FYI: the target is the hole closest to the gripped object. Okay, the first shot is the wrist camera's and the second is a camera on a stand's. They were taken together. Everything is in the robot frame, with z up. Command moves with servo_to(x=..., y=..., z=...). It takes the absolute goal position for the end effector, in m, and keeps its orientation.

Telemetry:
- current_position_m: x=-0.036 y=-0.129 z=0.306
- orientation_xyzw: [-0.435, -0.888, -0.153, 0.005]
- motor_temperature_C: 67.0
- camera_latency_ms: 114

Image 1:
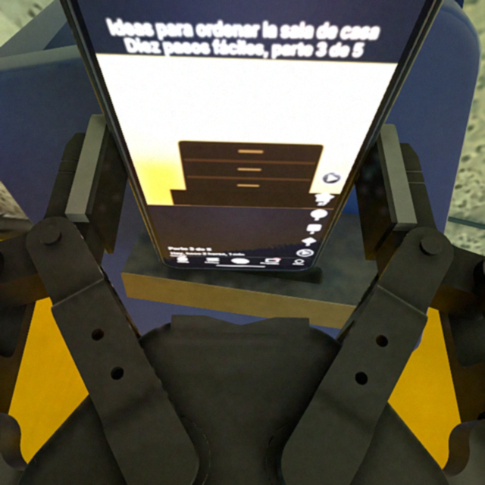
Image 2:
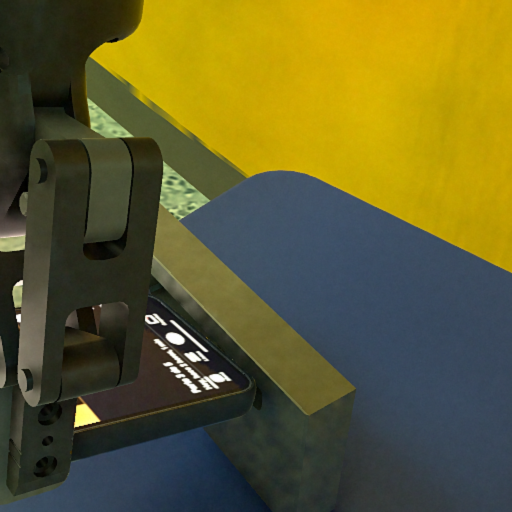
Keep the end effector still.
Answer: servo_to(x=-0.036, y=-0.129, z=0.306)
